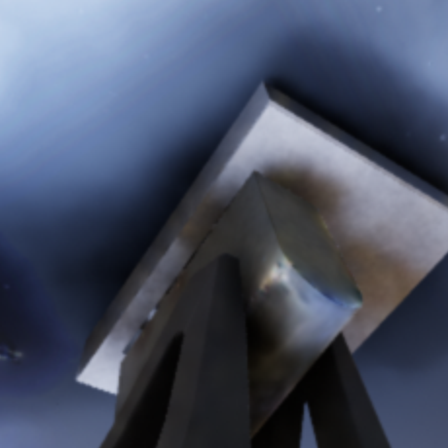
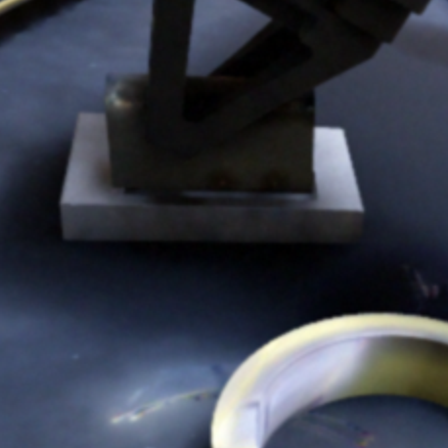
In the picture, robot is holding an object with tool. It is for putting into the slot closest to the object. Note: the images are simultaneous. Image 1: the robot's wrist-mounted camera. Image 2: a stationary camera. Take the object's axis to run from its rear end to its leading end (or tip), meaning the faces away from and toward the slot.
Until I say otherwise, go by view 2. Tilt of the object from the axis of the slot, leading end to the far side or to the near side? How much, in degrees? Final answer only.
near side, 3.5°
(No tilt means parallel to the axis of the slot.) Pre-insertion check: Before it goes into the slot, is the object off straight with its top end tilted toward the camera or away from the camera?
Its top end is tilted 3.5° away from the camera.
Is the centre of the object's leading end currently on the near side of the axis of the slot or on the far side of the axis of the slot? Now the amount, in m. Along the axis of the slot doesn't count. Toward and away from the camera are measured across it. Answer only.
near side, 0.0017 m
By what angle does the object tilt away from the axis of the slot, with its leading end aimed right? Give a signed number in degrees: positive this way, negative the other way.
+2.0
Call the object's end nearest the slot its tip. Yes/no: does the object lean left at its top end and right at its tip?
yes
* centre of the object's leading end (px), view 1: (216, 287)
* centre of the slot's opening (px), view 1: (218, 285)
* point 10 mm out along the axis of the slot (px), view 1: (219, 315)
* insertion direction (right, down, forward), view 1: [-0.10, -0.40, 0.91]
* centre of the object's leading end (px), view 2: (216, 175)
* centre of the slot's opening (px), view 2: (222, 181)
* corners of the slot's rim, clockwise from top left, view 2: (120, 162), (314, 171), (320, 200), (116, 194)
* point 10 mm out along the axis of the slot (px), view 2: (222, 156)
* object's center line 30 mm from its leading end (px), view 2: (214, 95)
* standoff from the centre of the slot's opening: 0.0032 m
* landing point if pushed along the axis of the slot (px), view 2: (216, 183)
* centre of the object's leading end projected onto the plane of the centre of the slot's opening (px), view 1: (216, 278)
